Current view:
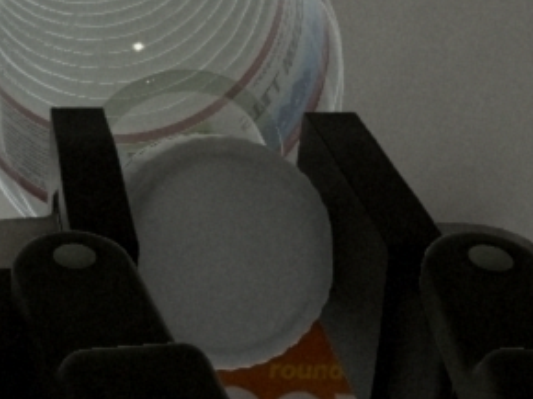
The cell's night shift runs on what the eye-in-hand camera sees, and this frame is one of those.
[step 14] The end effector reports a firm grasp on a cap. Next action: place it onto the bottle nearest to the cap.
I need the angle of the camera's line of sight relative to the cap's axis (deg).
11
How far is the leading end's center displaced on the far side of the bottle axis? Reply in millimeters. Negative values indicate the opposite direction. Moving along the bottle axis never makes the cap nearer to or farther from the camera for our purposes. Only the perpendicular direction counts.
0.2
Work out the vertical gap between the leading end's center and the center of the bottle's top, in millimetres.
20.7
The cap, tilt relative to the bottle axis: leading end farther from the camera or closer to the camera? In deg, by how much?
23 degrees farther
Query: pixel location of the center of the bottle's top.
(181, 168)
